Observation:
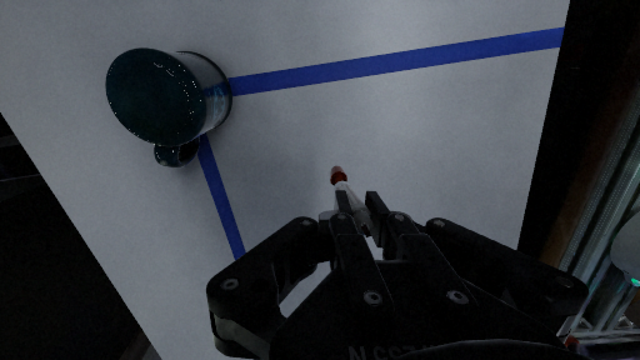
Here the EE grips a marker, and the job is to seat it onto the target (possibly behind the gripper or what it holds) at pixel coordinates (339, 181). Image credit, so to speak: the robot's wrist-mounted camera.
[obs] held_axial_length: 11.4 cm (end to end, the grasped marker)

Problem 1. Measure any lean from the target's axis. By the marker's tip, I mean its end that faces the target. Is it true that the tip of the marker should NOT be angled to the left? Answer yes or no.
yes
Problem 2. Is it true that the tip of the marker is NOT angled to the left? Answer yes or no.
no
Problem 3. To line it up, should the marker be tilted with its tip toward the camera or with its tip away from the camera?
Tilt it 12.9° with its tip toward the camera.
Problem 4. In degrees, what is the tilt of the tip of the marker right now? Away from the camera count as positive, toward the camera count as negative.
+12.9°
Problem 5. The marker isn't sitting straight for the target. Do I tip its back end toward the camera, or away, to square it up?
Away
